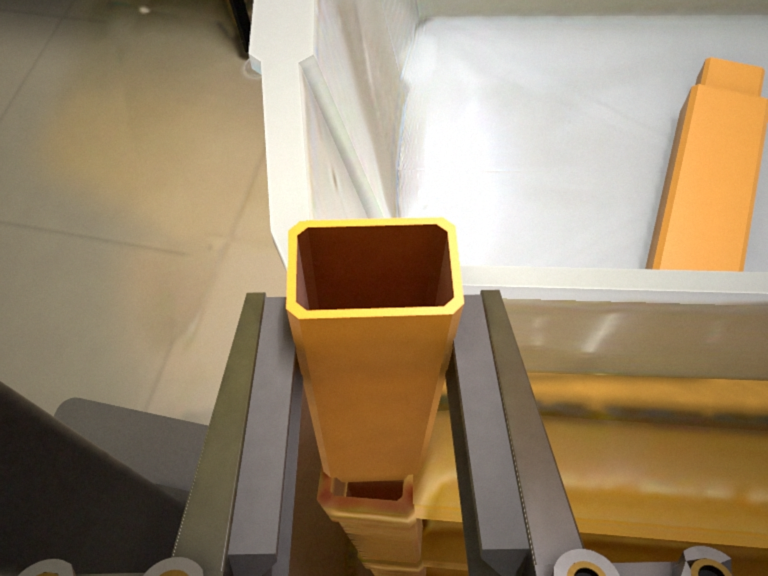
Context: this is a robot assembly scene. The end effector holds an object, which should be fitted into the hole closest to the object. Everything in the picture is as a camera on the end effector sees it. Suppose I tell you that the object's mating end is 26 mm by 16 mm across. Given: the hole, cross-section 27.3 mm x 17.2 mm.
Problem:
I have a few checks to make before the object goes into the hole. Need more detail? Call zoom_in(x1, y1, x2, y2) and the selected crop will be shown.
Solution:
zoom_in(280, 340, 450, 510)
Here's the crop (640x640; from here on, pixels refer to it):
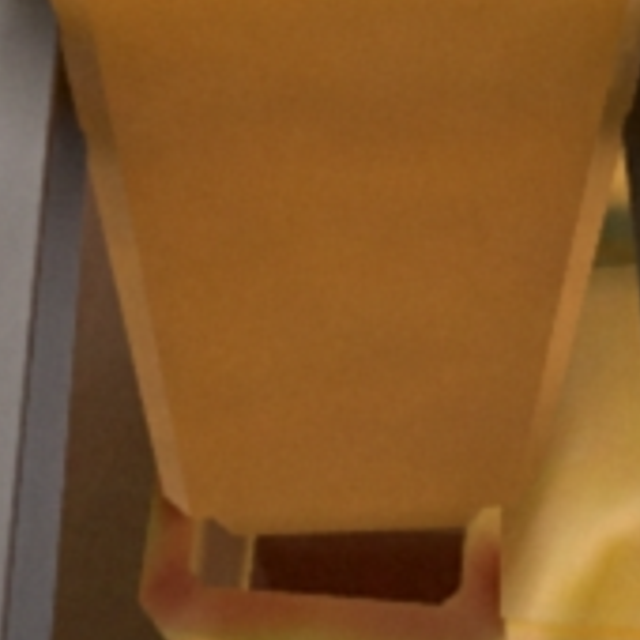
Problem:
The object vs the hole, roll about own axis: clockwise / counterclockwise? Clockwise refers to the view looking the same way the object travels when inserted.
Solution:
Counterclockwise
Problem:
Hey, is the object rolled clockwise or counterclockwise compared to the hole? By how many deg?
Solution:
8 degrees counterclockwise
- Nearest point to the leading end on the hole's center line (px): (325, 493)
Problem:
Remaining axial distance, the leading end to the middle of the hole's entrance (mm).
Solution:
Hard to tell when looking along the axis: probably 0 to 17 mm. A look from the side would help.
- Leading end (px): (347, 448)
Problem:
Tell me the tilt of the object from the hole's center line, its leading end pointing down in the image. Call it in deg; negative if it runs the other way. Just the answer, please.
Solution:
0
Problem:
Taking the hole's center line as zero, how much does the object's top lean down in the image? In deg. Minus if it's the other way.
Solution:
0
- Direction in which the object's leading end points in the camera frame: [-0.02, 0.48, 0.88]
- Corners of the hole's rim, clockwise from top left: (207, 413), (475, 433), (461, 609), (184, 586)
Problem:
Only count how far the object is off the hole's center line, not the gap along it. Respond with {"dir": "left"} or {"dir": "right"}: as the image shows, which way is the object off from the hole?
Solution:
{"dir": "right"}
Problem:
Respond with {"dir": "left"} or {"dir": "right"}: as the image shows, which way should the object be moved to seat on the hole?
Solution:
{"dir": "left"}
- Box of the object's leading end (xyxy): [213, 364, 484, 536]
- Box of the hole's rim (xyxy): [184, 413, 475, 609]
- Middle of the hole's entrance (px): (331, 509)
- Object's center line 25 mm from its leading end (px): (348, 374)
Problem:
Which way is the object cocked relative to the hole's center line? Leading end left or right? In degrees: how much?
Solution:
5 degrees left
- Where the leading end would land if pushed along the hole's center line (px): (352, 465)
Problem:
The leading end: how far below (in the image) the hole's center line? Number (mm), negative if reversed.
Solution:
-4
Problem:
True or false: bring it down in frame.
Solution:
True
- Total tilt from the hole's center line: 5 degrees
